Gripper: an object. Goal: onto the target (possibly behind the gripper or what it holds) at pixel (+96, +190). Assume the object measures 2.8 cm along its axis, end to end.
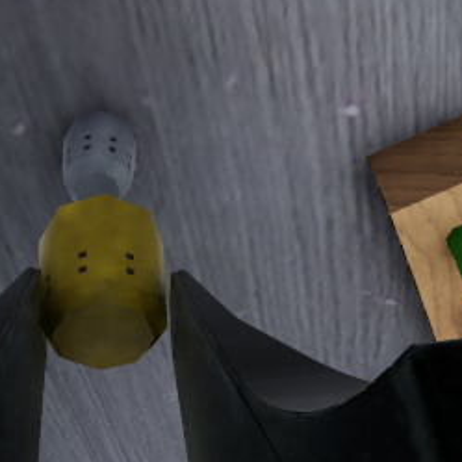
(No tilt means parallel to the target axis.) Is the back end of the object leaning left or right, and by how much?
Right, 3°
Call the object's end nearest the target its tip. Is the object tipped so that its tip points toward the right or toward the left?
Its tip points toward the left.
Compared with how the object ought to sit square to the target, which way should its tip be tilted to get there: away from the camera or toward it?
Toward it
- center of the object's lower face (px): (101, 242)
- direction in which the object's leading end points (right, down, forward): [-0.05, -0.56, 0.83]
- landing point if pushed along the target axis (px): (104, 191)
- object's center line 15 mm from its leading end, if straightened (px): (98, 292)
